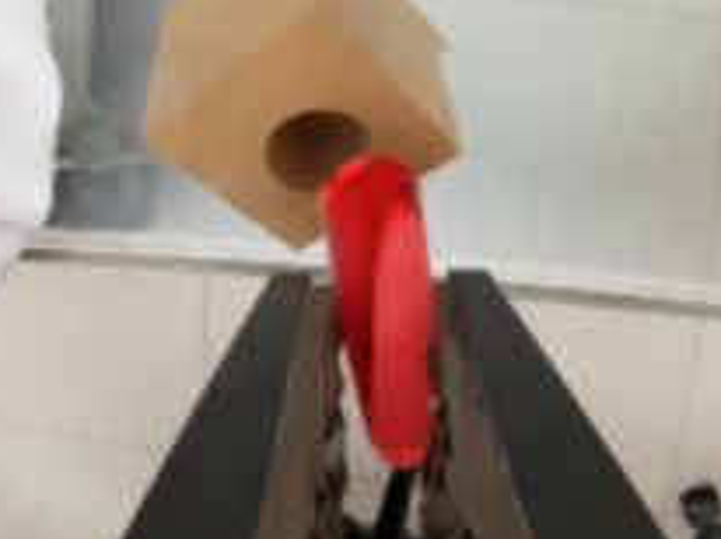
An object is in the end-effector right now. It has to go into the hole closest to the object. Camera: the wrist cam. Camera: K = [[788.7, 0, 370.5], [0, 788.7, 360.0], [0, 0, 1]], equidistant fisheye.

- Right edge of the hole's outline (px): [375, 148]

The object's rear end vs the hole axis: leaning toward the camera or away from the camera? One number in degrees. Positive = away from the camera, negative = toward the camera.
-1

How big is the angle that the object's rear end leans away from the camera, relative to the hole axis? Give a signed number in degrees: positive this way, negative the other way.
-1
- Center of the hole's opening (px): [320, 153]
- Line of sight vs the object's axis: 43°
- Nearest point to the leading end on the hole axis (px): [321, 185]
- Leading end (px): [370, 195]
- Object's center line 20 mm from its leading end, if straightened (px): [387, 345]
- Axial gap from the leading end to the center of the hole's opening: 5 mm

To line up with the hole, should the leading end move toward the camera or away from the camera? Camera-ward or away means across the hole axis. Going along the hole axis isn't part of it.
Toward
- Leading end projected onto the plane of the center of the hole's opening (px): [366, 163]
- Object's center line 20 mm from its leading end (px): [389, 343]
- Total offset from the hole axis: 6 mm
